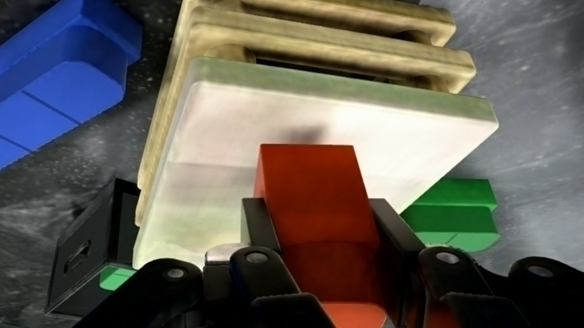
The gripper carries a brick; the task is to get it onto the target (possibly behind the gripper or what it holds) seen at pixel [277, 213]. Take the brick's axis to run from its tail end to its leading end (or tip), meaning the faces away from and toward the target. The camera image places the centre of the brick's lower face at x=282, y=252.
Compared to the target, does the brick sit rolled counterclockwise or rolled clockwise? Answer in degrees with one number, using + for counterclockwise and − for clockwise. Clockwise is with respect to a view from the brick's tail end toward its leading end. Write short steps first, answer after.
Across its leading end, its midline runs from x=245, y=252 to x=320, y=253
Matched to the target, that would run from x=246, y=248 to x=318, y=257
So it's rolled about 11° counterclockwise
Answer: 11
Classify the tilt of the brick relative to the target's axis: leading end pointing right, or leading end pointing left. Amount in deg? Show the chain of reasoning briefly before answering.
Leading end at x=282, y=252
10 mm back along its center line: x=285, y=274
If it were straight, that would be at x=285, y=277
The difference has a component of 0.5 px right
At about 2.55 px/mm, that's 0.5 / 2.55 = 0.2 mm
Its tail end leans asin(0.2 / 10) = 1° that way, so its leading end points left
Answer: left, 1 degree
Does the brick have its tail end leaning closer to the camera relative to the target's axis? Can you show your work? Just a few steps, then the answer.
If it were straight, the brick would be seen about 68° from end-on
It's seen about 57° from end-on
Its tail end leans 68 - 57 = 11° closer to the camera, so its leading end points farther from the camera
Answer: yes
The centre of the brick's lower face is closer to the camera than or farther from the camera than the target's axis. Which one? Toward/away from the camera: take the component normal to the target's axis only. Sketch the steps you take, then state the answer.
Leading end at x=282, y=252, target at x=277, y=213
Gap along the axis ≈ 21.7 mm
Pushed straight on, it lands at x=277, y=204
Its miss has a component of 8.2 px closer to the camera
Scale that way ≈ 1.03 px/mm
Offset = 8.2 / 1.03 = 8.0 mm
Answer: closer
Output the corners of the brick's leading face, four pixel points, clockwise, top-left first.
x=260, y=142, x=353, y=144, x=297, y=326, x=234, y=326
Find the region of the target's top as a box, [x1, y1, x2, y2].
[129, 80, 506, 282]
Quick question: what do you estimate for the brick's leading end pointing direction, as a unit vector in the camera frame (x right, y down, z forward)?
[-0.02, -0.68, 0.73]
